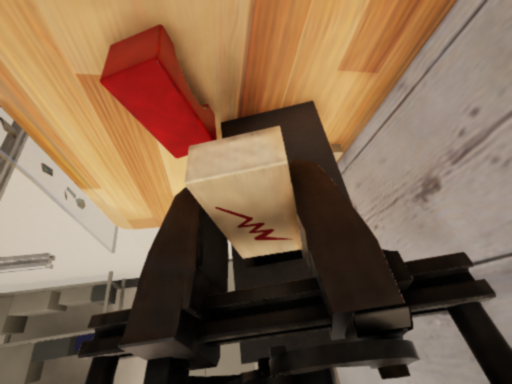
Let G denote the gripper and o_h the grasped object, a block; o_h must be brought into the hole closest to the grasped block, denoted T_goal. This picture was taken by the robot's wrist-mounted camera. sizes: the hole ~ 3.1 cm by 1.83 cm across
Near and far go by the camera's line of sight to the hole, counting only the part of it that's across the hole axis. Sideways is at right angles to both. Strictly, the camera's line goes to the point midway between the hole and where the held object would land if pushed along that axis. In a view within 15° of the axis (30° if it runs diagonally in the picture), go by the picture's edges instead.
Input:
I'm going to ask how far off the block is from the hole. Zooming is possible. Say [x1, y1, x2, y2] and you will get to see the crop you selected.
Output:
[180, 140, 350, 310]
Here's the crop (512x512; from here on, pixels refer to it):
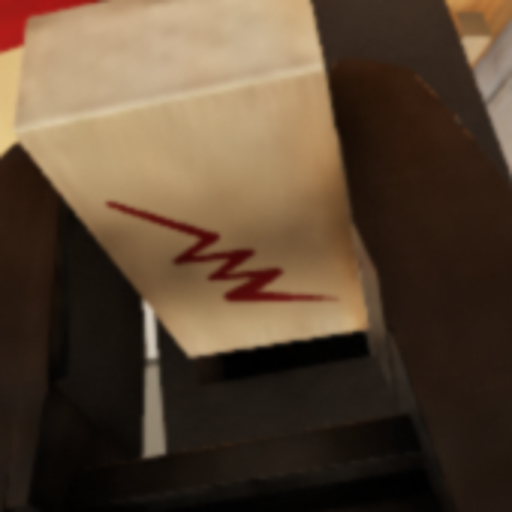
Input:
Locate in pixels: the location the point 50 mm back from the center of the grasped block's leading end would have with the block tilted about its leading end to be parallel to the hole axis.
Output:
(212, 158)
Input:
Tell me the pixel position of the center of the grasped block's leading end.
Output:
(272, 300)
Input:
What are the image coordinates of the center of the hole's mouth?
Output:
(279, 317)
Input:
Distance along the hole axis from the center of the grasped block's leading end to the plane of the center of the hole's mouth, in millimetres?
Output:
10.5 mm
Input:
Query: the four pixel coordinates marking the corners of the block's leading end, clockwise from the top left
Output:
(186, 271), (351, 243), (369, 331), (190, 359)
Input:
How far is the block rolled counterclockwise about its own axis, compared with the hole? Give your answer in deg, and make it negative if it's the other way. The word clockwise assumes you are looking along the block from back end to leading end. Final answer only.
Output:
-2
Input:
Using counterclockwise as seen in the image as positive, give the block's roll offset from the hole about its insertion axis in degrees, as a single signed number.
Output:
-2
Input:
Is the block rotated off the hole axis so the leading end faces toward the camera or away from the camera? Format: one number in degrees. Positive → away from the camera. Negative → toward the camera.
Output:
-7
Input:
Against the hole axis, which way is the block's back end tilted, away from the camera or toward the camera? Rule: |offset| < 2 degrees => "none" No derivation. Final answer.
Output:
away
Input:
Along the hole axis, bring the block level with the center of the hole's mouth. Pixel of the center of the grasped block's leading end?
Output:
(279, 316)
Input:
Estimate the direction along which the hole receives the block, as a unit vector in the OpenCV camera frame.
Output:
[0.17, 0.46, 0.87]
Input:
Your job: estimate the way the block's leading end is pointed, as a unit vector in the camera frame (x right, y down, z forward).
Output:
[0.21, 0.56, 0.80]
